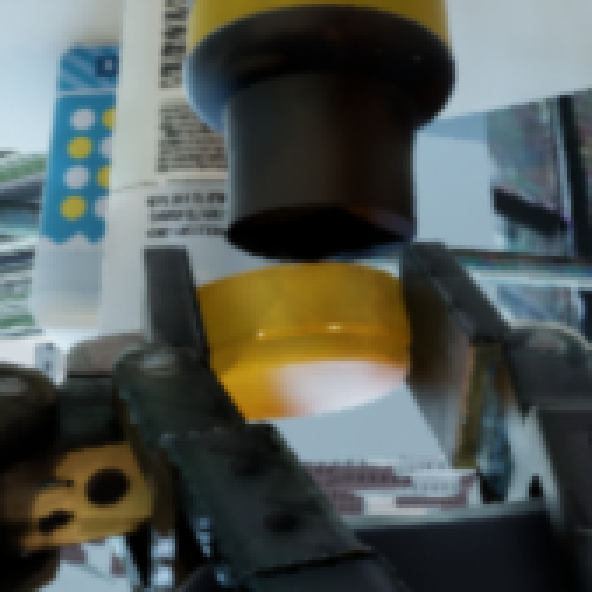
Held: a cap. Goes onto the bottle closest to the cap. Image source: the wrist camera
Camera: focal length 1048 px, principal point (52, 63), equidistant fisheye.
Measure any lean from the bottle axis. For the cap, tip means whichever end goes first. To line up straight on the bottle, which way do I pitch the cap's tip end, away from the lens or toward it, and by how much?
Toward the lens, 5°

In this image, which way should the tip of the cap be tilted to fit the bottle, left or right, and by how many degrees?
Right, 8 degrees

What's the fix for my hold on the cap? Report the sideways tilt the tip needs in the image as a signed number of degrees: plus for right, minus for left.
8°

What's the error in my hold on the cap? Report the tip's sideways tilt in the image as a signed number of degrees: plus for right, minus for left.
-8°

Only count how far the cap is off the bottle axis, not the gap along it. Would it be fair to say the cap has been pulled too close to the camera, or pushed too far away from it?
pushed

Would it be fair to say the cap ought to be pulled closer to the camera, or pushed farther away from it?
pulled

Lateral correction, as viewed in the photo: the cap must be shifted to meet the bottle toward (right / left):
Right
